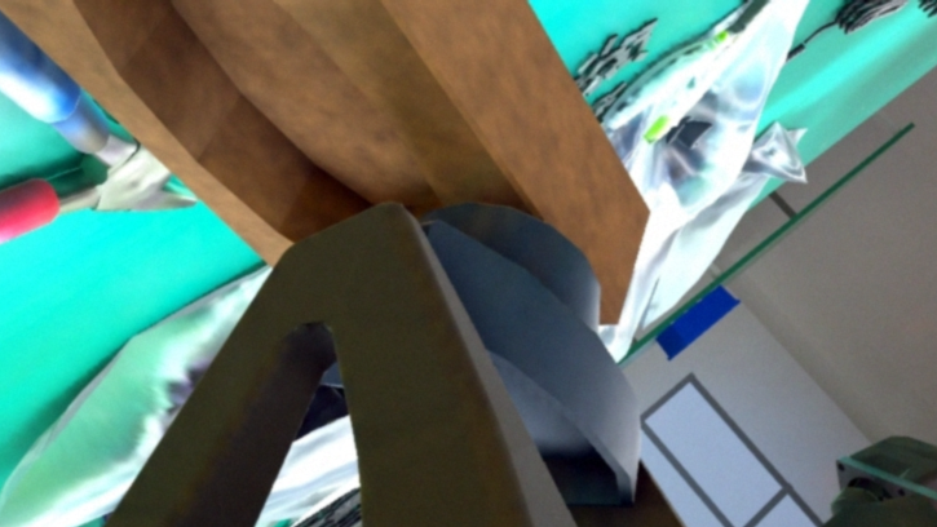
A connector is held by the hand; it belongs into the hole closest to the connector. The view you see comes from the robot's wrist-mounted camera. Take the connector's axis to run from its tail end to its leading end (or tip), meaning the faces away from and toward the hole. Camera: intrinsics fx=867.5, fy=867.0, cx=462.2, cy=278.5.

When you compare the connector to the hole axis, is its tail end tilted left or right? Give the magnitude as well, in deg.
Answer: Right, 7°
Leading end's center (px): (505, 262)
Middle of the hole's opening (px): (281, 141)
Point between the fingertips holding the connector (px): (479, 351)
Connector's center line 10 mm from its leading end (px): (490, 328)
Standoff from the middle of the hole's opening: 2.4 mm
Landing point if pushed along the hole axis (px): (511, 247)
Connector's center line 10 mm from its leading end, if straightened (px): (481, 325)
